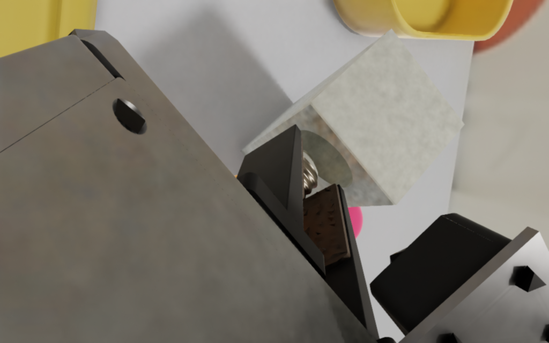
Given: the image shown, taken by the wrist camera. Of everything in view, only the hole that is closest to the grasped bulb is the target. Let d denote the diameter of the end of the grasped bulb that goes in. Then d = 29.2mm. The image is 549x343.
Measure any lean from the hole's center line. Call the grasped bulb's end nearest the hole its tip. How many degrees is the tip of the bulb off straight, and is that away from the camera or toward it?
5°, toward the camera

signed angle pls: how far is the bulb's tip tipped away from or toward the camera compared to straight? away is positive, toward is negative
-5°

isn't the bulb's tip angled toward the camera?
yes

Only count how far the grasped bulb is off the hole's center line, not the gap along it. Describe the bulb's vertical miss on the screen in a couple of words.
Too far up

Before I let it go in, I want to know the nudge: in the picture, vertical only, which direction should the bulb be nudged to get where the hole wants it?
Down
